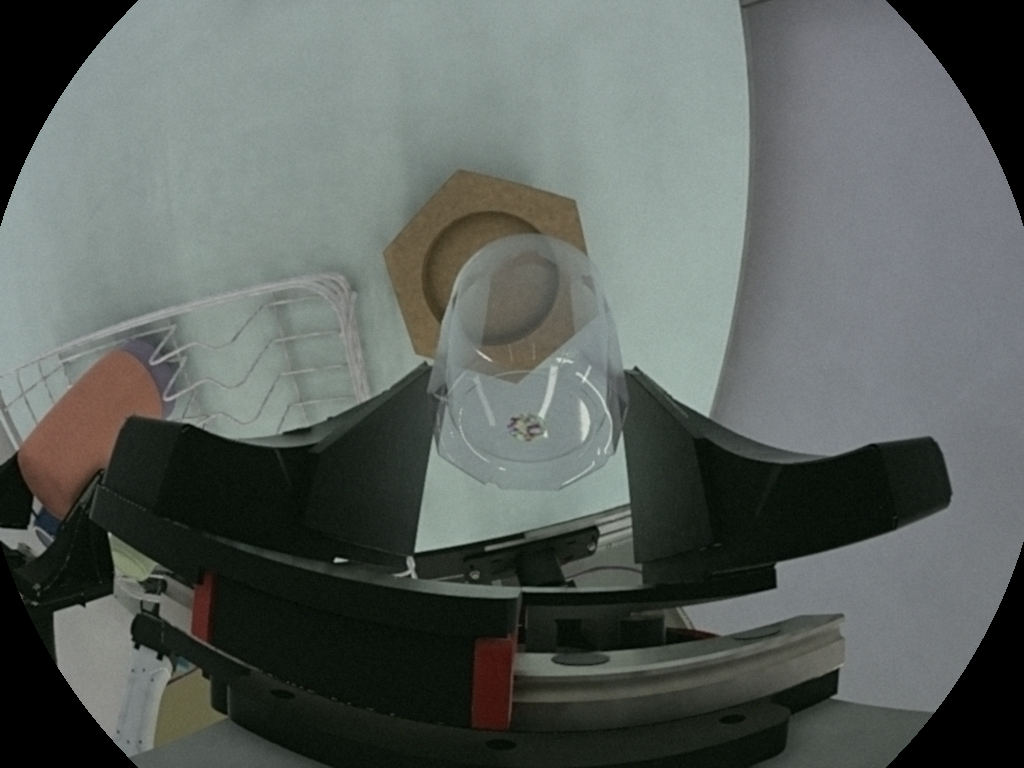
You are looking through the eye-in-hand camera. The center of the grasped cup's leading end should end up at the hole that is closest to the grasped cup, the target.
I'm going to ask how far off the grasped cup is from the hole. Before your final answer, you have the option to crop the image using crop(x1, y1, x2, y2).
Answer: crop(380, 140, 730, 490)
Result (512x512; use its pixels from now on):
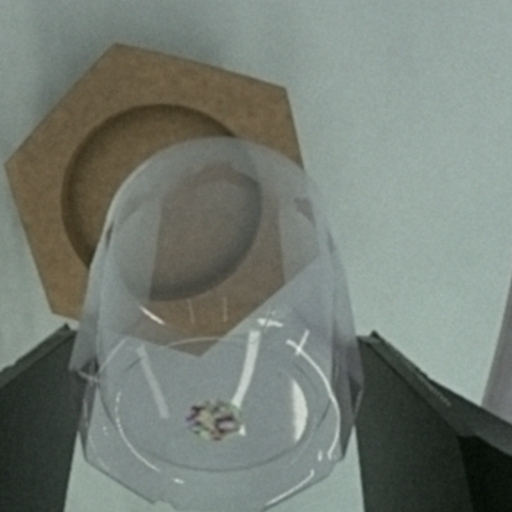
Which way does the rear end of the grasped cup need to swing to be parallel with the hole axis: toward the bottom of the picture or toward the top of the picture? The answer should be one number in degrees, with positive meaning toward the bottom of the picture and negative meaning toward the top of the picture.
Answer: -13
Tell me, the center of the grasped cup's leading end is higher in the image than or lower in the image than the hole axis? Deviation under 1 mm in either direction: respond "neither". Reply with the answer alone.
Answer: lower
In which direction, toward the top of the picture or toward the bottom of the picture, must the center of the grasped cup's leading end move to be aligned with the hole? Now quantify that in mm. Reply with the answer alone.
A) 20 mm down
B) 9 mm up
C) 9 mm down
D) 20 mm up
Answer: B
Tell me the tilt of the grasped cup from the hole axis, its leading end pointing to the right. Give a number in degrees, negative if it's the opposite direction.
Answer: -1
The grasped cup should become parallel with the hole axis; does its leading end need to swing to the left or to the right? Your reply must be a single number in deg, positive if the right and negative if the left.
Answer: +1
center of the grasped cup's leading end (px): (219,246)
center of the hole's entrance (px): (158,205)
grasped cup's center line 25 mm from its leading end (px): (218,281)
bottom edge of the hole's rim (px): (160,301)
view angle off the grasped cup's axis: 26 deg
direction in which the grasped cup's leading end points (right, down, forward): [0.06, -0.61, 0.79]
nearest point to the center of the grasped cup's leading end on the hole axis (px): (144,219)
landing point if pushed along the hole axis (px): (222,227)
